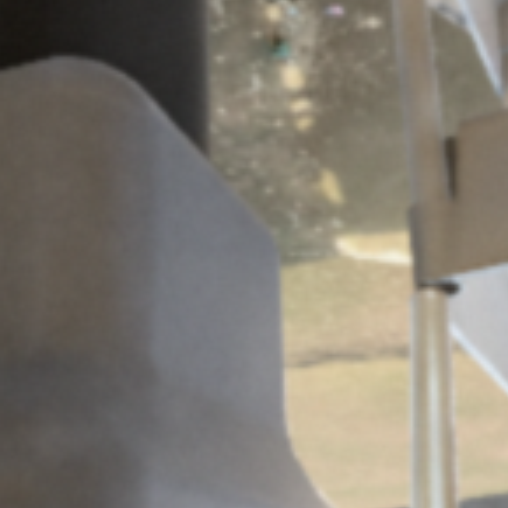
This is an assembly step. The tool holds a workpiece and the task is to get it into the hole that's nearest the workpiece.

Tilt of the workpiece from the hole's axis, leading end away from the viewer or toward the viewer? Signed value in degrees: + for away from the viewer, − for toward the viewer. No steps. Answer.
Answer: +20
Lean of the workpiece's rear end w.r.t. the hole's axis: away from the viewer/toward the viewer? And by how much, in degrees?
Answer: Toward, 20°
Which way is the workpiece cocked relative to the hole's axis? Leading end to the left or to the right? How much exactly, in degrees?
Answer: Right, 3°
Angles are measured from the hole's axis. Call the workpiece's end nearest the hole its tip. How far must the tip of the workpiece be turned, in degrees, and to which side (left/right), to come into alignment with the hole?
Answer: 3 degrees, left
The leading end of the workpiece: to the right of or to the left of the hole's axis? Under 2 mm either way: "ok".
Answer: Left
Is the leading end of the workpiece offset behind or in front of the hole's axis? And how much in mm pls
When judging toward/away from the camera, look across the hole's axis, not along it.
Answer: Unclear from this view: somewhere between 3.0 mm in front and 10.0 mm behind. A closer look or another angle would help.
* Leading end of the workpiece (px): [429, 300]
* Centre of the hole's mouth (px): [440, 290]
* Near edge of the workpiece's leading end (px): [428, 286]
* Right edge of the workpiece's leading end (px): [449, 299]
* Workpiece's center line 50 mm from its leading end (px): [432, 416]
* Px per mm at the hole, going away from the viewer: 1.1
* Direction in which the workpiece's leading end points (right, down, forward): [-0.02, -0.80, 0.60]
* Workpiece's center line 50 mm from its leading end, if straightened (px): [443, 437]
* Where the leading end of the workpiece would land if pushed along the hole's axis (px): [428, 290]
